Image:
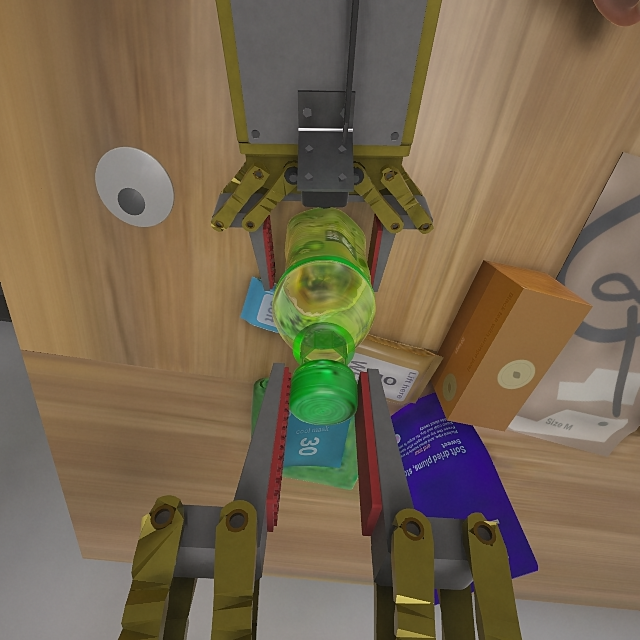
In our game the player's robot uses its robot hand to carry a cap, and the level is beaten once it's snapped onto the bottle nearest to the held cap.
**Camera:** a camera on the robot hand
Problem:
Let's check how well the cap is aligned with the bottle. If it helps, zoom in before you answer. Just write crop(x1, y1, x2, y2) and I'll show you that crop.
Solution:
crop(270, 340, 380, 450)
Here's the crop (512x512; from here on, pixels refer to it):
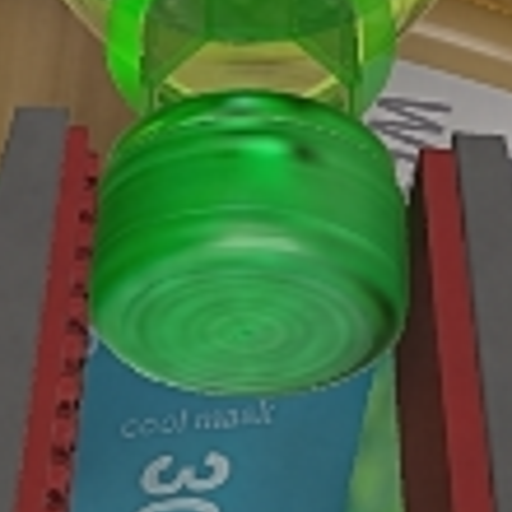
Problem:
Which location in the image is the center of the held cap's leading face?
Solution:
[250, 173]
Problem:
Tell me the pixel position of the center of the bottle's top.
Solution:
[250, 120]
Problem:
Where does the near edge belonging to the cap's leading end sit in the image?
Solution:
[249, 86]
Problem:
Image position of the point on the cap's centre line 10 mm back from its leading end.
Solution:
[248, 263]
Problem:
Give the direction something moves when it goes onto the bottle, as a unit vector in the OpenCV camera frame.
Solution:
[0.01, -0.50, 0.87]
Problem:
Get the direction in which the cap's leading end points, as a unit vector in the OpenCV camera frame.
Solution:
[0.03, -0.73, 0.68]
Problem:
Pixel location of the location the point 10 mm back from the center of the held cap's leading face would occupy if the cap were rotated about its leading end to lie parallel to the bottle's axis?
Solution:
[250, 243]
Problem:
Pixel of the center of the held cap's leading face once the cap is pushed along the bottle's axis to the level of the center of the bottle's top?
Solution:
[250, 103]
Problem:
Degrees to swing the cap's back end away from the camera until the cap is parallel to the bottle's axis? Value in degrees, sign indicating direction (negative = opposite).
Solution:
-17
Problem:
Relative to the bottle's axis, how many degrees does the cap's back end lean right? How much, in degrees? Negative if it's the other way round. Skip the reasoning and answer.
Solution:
-1
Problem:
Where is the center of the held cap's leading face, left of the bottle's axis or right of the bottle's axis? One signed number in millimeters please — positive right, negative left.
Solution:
0
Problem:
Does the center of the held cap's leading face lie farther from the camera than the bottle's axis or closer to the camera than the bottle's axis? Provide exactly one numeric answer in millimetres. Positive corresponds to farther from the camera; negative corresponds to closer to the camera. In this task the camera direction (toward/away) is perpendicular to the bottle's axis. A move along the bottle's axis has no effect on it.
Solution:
-2
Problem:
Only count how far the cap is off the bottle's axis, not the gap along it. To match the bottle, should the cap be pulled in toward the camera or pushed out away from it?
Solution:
Pushed out
